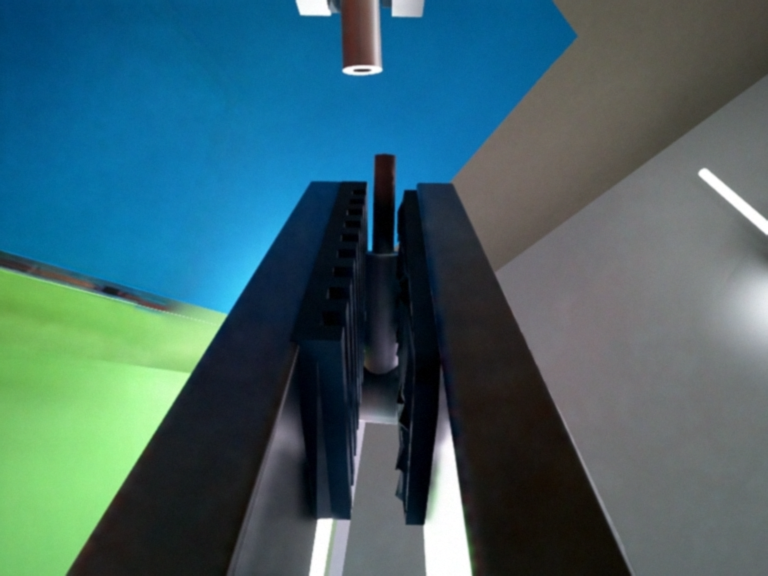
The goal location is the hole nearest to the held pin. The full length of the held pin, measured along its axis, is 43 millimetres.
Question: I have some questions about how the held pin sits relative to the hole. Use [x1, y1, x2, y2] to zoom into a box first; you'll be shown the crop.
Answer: [220, 0, 640, 420]
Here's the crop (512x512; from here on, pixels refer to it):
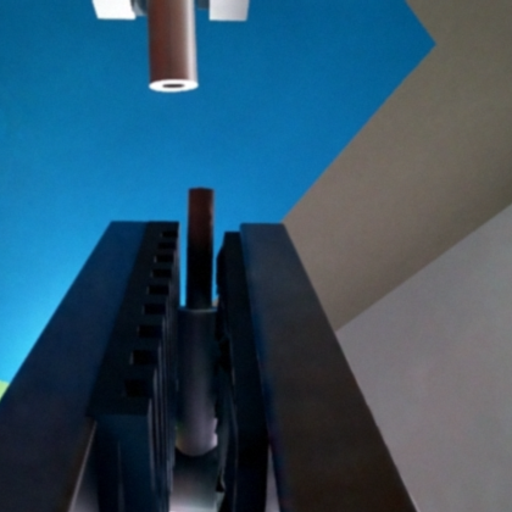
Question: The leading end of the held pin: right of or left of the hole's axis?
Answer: right
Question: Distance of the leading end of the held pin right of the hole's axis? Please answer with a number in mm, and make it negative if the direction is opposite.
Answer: 4
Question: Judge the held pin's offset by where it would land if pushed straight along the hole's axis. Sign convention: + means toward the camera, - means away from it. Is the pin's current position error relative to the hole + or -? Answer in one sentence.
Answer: The error is +.
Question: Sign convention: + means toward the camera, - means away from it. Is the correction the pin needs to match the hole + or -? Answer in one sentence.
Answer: The correction is -.
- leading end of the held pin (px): x=201, y=186
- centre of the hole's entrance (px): x=173, y=84
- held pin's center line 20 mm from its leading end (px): x=197, y=348
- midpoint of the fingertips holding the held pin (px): x=196, y=305
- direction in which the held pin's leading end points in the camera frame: [0.02, -0.98, -0.21]
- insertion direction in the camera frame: [0.02, -0.97, -0.23]
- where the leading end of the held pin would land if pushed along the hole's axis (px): x=203, y=62
